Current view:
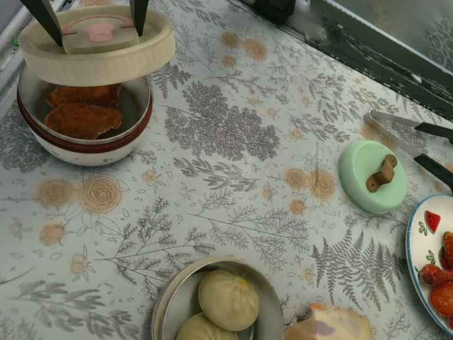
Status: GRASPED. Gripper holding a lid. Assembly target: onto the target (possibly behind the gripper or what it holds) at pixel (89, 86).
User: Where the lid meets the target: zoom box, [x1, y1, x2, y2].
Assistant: [0, 0, 250, 250]
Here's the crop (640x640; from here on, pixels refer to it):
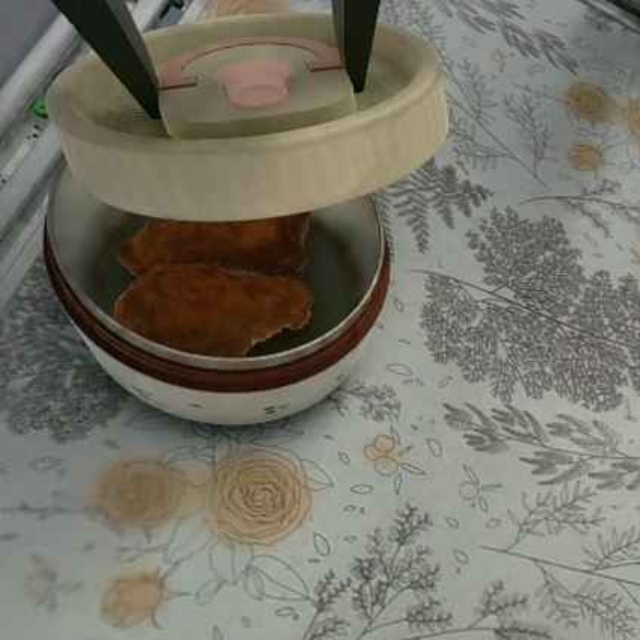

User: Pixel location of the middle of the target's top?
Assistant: (228, 221)

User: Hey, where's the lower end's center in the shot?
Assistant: (269, 132)

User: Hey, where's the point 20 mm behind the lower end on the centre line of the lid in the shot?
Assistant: (251, 69)

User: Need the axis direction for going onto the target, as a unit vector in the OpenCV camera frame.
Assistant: [-0.36, 0.32, 0.88]

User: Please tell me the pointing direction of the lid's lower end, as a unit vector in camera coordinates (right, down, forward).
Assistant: [-0.01, 0.72, 0.70]

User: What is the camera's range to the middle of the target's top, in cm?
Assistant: 31.2 cm

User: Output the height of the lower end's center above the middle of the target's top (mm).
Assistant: 33.2 mm

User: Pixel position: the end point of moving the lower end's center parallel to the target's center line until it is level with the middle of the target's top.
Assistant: (268, 192)

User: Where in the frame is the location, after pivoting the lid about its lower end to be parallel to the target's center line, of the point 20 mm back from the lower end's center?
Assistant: (269, 89)

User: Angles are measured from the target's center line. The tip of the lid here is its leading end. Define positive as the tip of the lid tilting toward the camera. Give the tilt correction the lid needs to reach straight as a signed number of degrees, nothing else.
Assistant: -29

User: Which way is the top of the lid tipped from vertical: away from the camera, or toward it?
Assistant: away

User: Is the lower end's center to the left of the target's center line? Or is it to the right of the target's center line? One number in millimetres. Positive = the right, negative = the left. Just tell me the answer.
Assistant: 13.6

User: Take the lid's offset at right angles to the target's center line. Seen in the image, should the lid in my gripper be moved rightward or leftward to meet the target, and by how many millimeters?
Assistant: Leftward, 13.6 mm

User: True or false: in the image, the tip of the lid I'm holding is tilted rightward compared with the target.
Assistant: True

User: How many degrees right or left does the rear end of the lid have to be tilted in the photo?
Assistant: 14° right.

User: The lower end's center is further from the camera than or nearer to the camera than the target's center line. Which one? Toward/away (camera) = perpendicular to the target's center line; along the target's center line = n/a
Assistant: Further

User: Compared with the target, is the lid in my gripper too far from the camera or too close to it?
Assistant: It's too far from the camera.

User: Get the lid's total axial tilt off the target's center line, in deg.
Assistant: 32°
